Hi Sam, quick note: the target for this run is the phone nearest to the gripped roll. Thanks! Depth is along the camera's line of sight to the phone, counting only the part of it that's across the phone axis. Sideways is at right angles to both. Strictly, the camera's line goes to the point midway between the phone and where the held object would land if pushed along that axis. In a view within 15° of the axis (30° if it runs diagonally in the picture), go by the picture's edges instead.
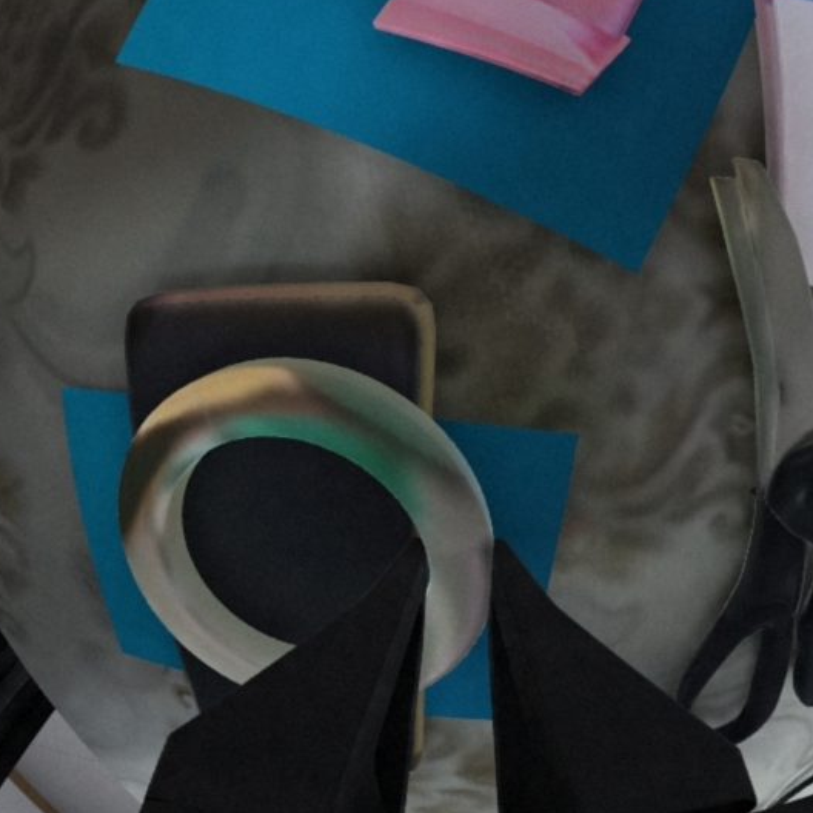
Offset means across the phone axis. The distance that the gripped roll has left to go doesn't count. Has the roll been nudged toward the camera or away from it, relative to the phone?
Toward it
